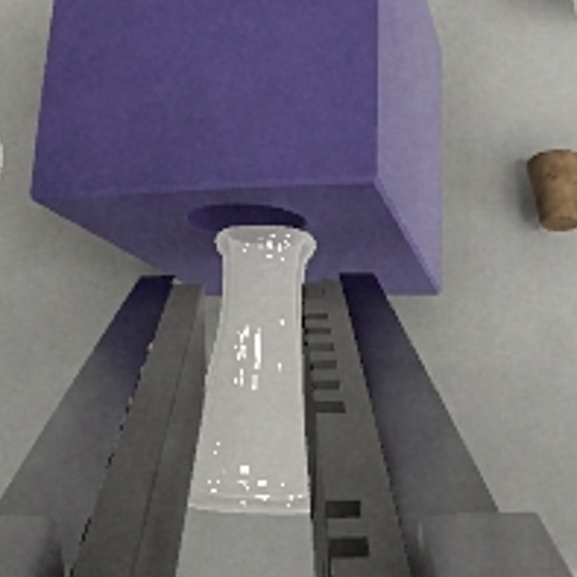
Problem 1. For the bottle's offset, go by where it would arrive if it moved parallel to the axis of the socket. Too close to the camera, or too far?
Too far.
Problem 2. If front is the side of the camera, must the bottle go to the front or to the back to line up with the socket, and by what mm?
To the front, 4 mm.
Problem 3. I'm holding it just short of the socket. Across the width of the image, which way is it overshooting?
To the right.
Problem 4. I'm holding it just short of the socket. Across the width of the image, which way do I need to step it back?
To the left.
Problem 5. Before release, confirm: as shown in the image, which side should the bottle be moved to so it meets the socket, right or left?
Left
